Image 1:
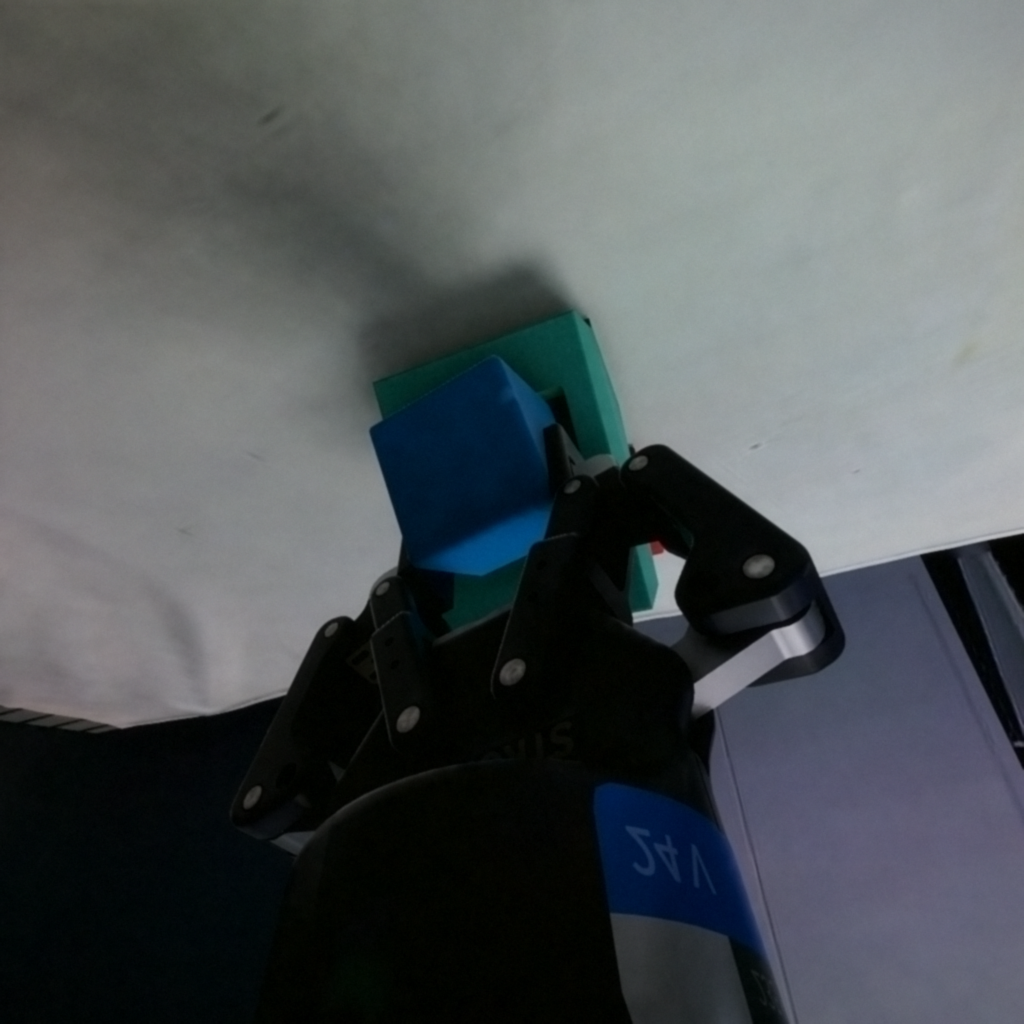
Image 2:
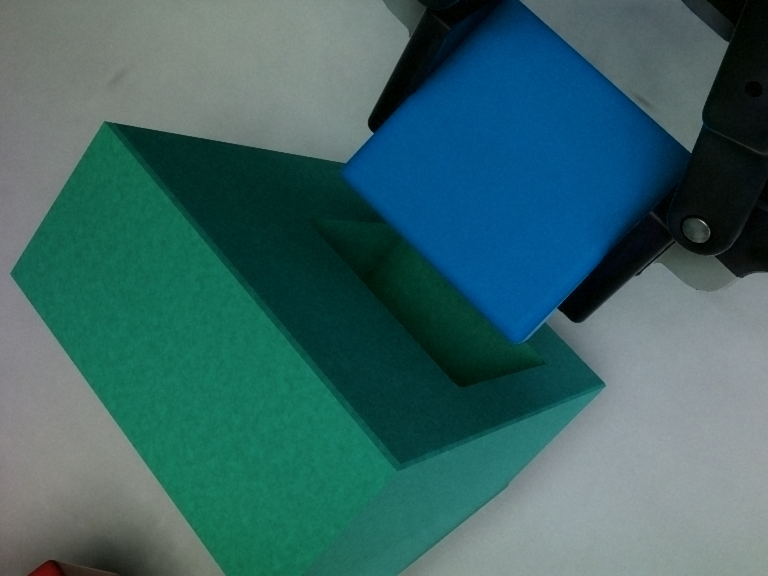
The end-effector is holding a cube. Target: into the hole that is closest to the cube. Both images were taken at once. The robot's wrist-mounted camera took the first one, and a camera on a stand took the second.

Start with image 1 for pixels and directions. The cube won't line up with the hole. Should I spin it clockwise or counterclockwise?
Spin it 11° clockwise.

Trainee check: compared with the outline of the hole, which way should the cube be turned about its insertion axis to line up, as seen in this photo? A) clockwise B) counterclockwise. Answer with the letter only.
A

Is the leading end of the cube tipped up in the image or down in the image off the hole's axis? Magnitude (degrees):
Down, 16°
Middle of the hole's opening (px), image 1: [517, 468]
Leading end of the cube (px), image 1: [514, 490]
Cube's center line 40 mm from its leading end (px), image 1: [466, 466]
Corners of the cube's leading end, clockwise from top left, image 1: [440, 462], [548, 403], [599, 522], [481, 577]
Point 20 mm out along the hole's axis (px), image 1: [501, 471]
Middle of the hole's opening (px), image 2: [433, 295]
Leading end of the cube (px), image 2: [437, 267]
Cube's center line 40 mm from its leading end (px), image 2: [565, 135]
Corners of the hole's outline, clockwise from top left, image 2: [304, 217], [414, 225], [547, 363], [458, 388]
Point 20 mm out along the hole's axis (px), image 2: [488, 231]
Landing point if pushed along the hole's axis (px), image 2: [415, 293]
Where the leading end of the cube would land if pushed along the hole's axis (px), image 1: [521, 488]

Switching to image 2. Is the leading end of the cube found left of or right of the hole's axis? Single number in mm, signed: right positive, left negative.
-3.4

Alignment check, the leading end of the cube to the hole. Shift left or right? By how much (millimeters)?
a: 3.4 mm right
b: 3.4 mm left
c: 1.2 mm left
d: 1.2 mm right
a
